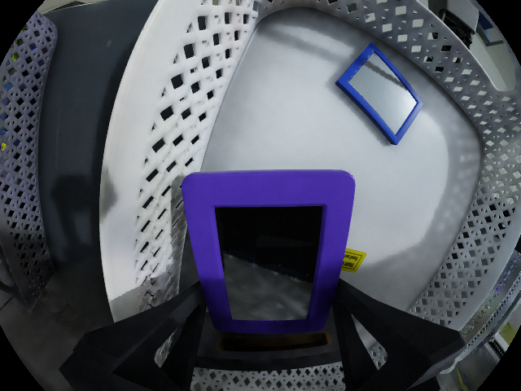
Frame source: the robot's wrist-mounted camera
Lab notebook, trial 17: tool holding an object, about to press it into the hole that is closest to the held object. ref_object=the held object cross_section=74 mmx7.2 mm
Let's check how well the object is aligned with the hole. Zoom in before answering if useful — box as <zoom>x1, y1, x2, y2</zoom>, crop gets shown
<zoom>140, 70, 460, 390</zoom>
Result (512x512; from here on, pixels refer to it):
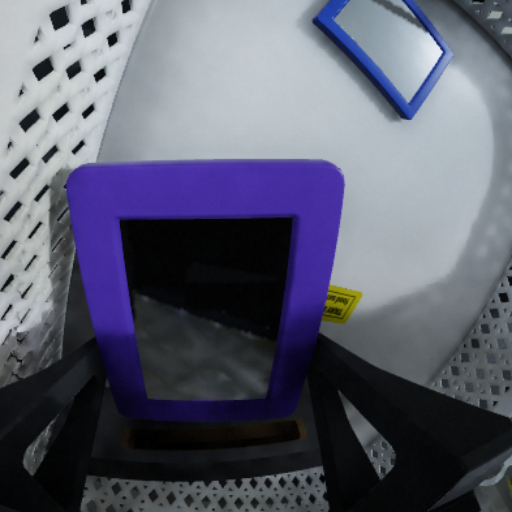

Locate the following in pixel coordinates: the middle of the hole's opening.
[214, 438]

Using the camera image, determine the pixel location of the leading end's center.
[206, 416]

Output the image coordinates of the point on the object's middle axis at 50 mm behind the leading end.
[206, 333]

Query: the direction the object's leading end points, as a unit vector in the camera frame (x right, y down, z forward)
[0.03, 0.95, 0.32]

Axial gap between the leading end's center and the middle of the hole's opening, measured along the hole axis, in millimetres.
17.3 mm

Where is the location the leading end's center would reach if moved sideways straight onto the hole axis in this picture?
[214, 419]

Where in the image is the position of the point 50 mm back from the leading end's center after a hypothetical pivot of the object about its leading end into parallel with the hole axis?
[203, 331]

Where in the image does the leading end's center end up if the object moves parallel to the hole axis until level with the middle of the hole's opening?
[207, 435]

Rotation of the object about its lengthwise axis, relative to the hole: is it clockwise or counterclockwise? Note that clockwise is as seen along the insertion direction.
clockwise

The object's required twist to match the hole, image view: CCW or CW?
CCW

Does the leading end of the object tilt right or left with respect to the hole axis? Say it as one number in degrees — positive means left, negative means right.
1

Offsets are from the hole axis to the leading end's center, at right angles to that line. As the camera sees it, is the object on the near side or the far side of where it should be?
the far side

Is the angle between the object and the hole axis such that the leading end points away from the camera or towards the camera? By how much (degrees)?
away, 1°
